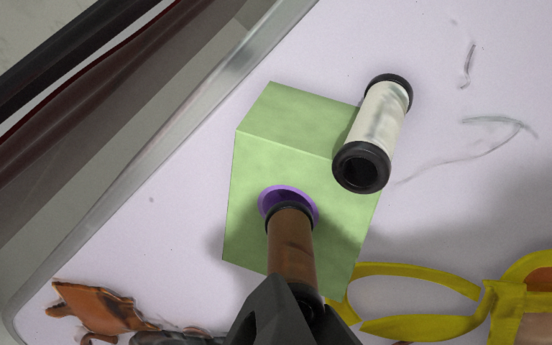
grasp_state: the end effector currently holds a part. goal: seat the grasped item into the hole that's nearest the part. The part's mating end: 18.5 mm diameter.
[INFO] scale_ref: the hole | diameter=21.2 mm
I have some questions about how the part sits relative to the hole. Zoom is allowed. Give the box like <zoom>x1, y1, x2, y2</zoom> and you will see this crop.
<zoom>190, 150, 360, 320</zoom>
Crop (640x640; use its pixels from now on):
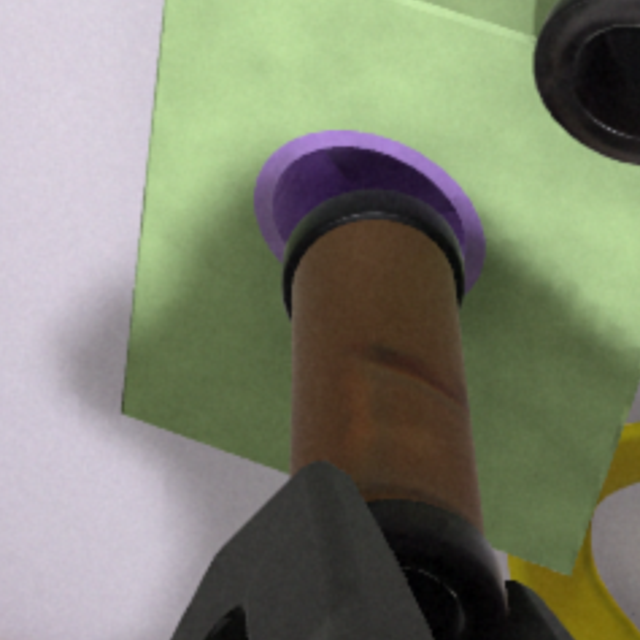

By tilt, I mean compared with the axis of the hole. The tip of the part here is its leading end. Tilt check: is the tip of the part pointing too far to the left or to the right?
left

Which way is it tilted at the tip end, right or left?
left

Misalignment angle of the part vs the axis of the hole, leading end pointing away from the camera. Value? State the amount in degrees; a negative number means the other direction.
+19

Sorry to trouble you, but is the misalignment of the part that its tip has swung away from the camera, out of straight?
Yes
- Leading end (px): [372, 266]
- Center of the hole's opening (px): [367, 226]
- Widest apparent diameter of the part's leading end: 180 px
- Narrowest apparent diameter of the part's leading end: 156 px
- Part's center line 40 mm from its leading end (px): [388, 504]
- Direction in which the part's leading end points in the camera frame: [-0.01, -0.42, 0.91]
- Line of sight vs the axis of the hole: 45°
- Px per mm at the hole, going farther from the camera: 6.8
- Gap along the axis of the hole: 0.0053 m
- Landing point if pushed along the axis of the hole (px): [387, 232]
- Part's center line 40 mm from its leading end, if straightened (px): [235, 565]
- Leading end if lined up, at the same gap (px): [352, 259]
